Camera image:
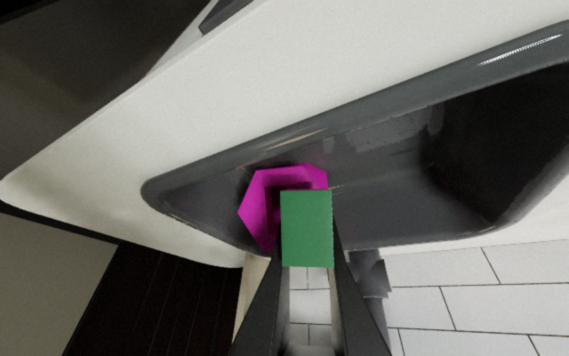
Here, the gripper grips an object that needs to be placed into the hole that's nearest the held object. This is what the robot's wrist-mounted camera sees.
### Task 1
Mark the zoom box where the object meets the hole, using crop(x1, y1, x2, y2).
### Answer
crop(240, 120, 400, 280)
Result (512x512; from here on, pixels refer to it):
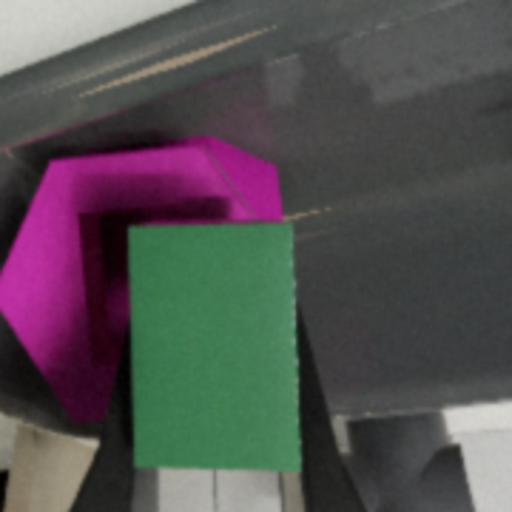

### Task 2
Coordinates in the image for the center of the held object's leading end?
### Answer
[215, 309]

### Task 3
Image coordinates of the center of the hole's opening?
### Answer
[135, 285]

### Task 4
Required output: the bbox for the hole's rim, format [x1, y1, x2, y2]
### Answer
[77, 203, 194, 365]

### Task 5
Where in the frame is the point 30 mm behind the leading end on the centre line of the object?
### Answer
[213, 338]

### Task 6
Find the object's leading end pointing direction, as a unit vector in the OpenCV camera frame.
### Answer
[0.13, 0.03, 0.99]

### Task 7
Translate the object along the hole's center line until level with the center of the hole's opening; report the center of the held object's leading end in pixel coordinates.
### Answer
[221, 293]

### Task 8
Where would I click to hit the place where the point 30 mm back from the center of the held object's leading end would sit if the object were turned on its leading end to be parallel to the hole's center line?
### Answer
[203, 340]

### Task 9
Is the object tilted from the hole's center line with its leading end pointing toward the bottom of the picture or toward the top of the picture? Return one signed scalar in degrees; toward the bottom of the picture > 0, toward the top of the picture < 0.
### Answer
1

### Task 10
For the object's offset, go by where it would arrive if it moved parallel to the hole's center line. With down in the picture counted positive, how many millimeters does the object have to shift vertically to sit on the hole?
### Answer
-1.5 mm

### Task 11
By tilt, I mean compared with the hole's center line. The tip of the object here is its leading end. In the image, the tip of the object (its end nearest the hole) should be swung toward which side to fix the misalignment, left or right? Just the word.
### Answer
right

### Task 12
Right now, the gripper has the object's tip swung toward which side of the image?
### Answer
Left

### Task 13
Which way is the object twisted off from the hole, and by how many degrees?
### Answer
Clockwise, 4°

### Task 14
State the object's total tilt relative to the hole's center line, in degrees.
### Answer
3°
